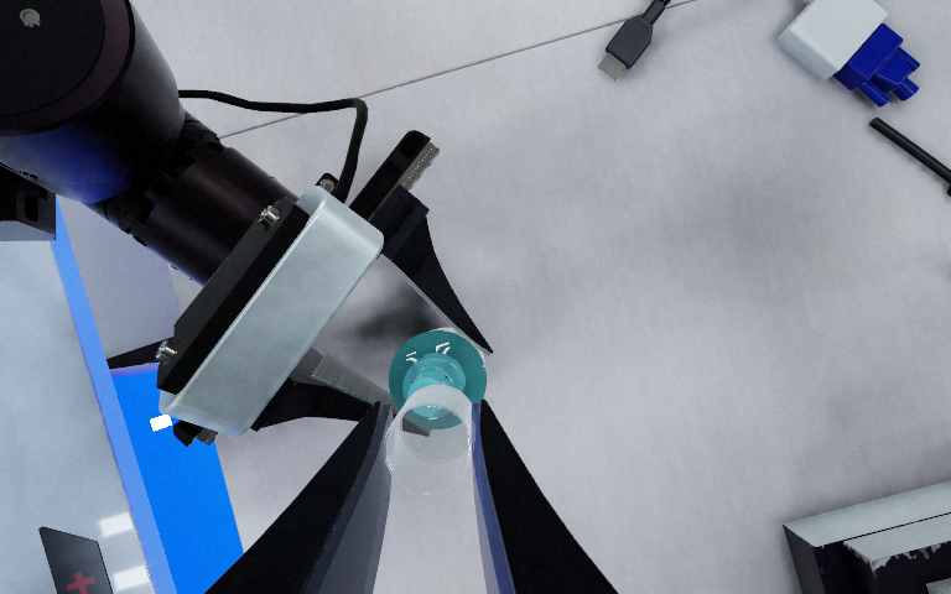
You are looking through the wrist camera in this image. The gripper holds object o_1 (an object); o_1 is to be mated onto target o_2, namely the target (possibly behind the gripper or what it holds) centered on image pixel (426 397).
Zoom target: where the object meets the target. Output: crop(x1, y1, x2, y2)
crop(370, 350, 530, 510)
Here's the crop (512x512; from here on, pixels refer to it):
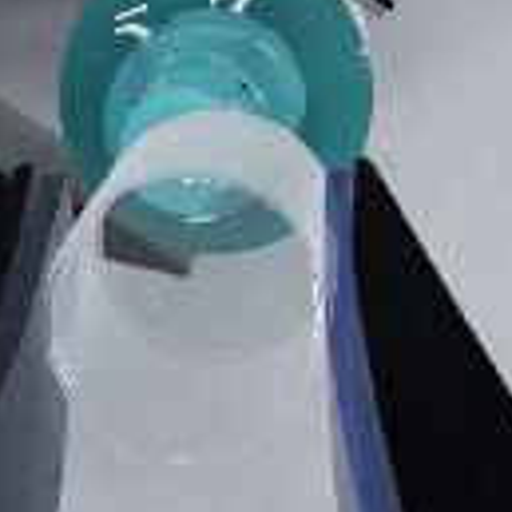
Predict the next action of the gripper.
Move the object 9.2 mm left and 1.9 mm toward the bottom of the picture. Then slide it straight on.
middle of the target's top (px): (179, 150)
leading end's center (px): (218, 234)
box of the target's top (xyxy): [117, 86, 241, 213]
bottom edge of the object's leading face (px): (217, 361)
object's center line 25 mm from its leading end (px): (185, 318)
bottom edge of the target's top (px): (179, 214)
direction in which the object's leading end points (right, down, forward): [0.01, 0.05, 1.00]
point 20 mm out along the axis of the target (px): (155, 185)
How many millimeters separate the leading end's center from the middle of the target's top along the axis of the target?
Can't tell exactly when looking along the axis: roughly 39 to 58 mm. A look from the side would settle it.
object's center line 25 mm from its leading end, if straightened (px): (182, 323)
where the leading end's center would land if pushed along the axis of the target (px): (259, 133)
